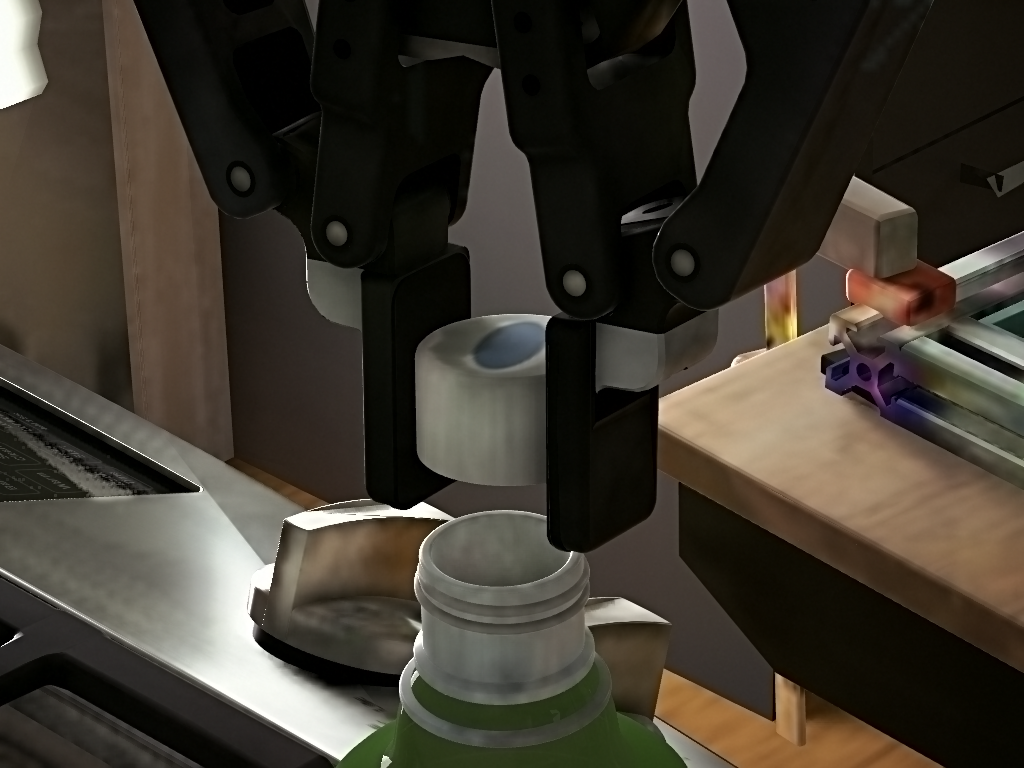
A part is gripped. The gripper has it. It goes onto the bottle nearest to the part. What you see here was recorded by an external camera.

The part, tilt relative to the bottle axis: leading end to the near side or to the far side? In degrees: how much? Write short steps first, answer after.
Leading end at (514, 448)
10 mm back along its center line: (512, 387)
If it were straight, that would be at (512, 390)
The difference has a component of 3.5 px to the far side
At about 3.09 px/mm, that's 3.5 / 3.09 = 1.1 mm
Its tail end leans asin(1.1 / 10) = 6° that way, so its leading end points to the near side
Answer: near side, 6°
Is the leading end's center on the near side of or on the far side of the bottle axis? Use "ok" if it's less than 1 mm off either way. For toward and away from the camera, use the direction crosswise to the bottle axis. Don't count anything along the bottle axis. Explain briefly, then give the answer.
Leading end at (514, 448), bottle at (500, 549)
Gap along the axis ≈ 17.9 mm
Pushed straight on, it lands at (516, 548)
Its miss has a component of 0.3 px to the far side
Scale that way ≈ 3.27 px/mm
Offset = 0.3 / 3.27 = 0.1 mm
Answer: ok
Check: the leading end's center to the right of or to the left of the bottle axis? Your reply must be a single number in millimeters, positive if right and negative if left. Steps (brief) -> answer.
Leading end at (514, 448), bottle at (500, 549)
Gap along the axis ≈ 17.9 mm
Pushed straight on, it lands at (516, 548)
Its miss has a component of 15.4 px right
Scale that way ≈ 6.4 px/mm
Offset = 15.4 / 6.4 = 2.4 mm
Answer: 2.4
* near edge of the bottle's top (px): (501, 592)
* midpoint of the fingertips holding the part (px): (508, 508)
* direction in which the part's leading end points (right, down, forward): [0.03, 0.93, 0.37]
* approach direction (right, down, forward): [0.02, 0.88, 0.47]
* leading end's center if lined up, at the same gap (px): (498, 448)
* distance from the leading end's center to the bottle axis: 2.4 mm
